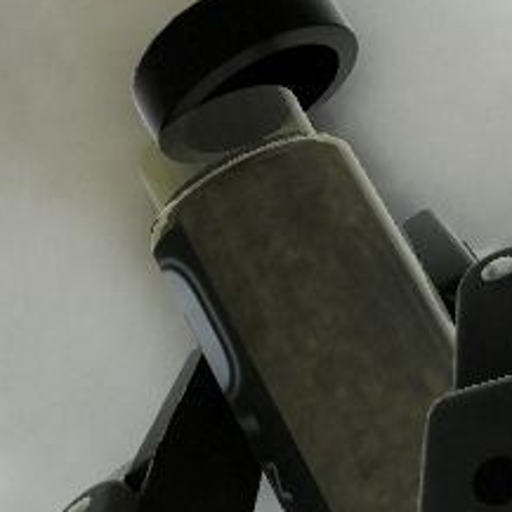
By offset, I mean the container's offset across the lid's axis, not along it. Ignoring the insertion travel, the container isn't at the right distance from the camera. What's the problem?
It's too far from the camera.
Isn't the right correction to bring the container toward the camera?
Yes
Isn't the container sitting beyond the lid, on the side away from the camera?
Yes
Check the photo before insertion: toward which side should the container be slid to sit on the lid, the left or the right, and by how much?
The right, 11 mm
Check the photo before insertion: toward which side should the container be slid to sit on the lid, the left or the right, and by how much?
The right, 11 mm
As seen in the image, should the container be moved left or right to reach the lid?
Right
